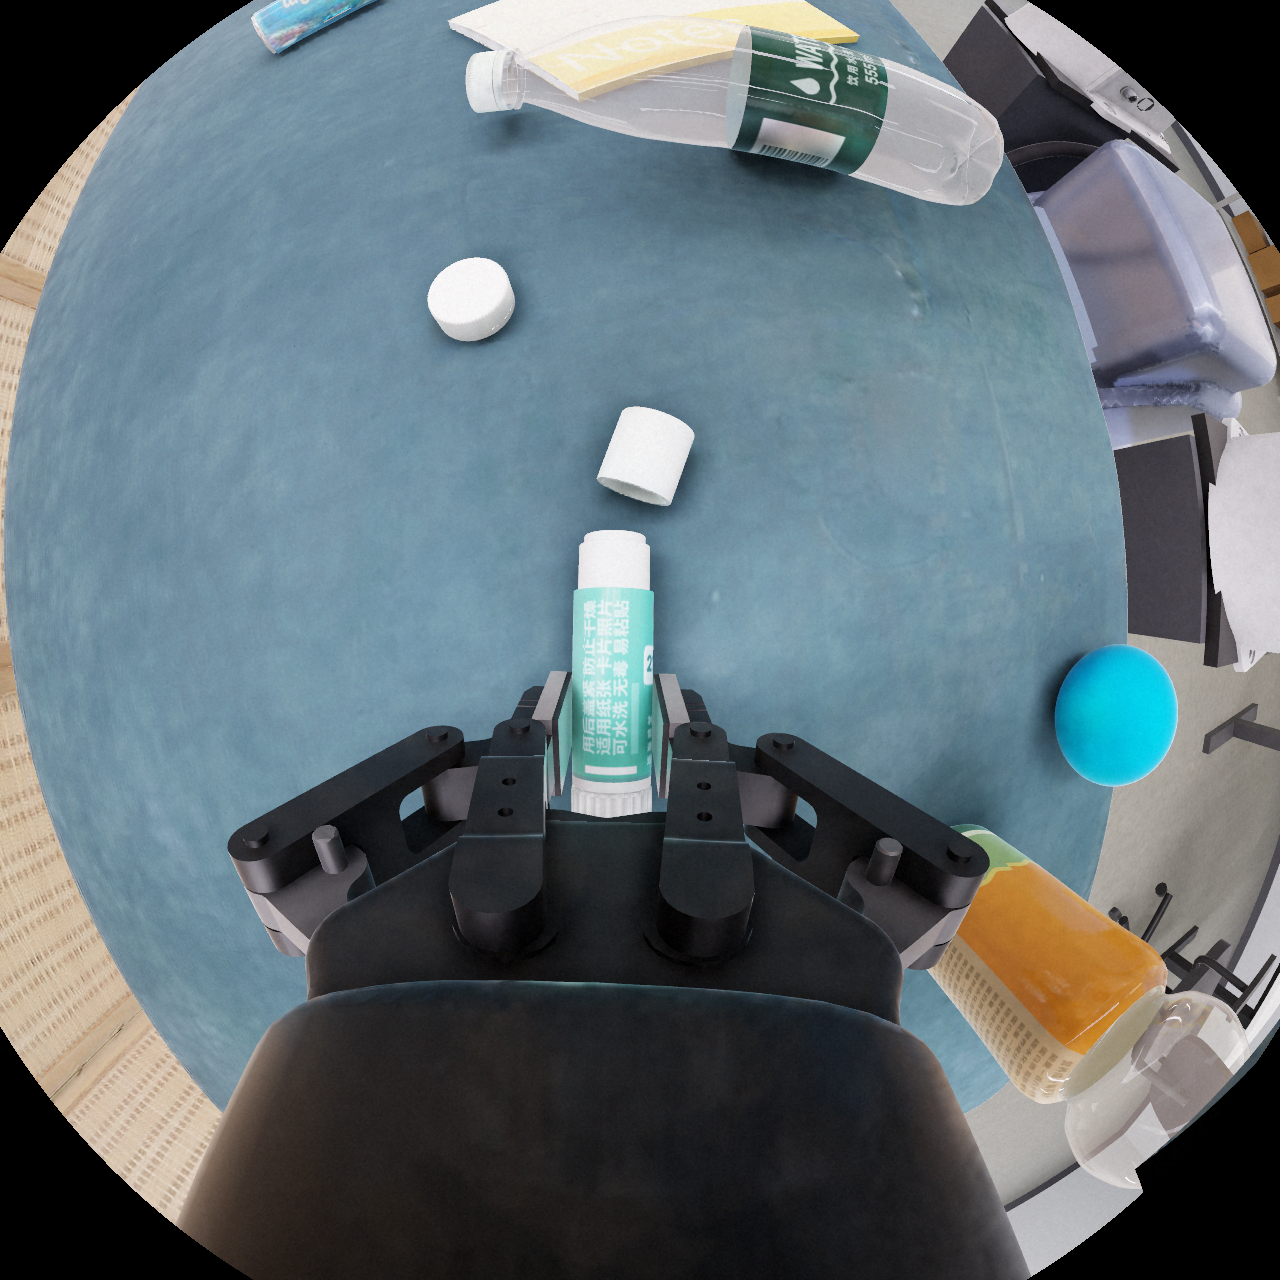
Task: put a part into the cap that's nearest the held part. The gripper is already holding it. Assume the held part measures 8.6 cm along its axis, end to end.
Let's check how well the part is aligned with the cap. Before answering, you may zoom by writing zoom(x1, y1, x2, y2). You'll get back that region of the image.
zoom(400, 330, 860, 790)
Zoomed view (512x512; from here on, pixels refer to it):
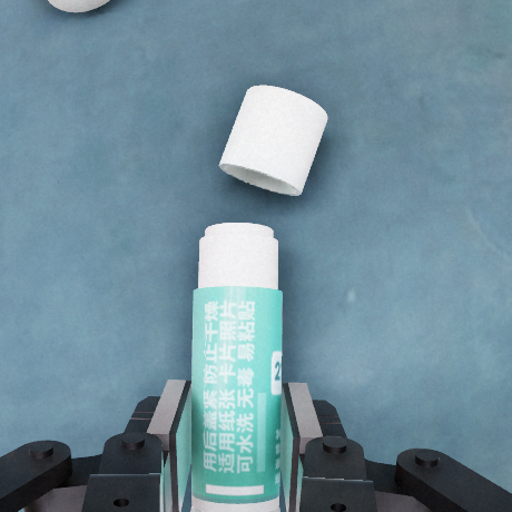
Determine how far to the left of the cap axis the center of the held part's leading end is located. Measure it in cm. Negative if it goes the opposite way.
0.1
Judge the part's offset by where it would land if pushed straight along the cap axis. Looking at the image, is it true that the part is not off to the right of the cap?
Yes
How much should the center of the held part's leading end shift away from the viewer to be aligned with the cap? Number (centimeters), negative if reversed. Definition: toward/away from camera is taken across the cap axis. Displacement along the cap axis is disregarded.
0.7
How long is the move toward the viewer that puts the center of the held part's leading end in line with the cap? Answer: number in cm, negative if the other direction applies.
-0.7
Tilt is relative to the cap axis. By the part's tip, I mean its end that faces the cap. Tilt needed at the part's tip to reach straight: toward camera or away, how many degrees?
Toward, 9.0°
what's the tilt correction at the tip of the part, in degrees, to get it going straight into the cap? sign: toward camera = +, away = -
+9.0°
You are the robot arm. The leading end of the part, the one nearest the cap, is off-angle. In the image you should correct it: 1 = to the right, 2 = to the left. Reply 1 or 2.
1
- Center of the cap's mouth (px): (259, 180)
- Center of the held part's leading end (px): (239, 230)
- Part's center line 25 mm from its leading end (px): (237, 321)
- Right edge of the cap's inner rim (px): (295, 193)
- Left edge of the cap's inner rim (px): (223, 167)
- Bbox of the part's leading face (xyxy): [205, 222, 273, 237]
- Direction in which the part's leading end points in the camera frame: [0.01, -1.00, 0.03]
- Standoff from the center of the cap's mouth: 1.6 cm
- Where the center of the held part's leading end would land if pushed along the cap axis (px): (259, 175)
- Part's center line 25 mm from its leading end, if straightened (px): (209, 316)
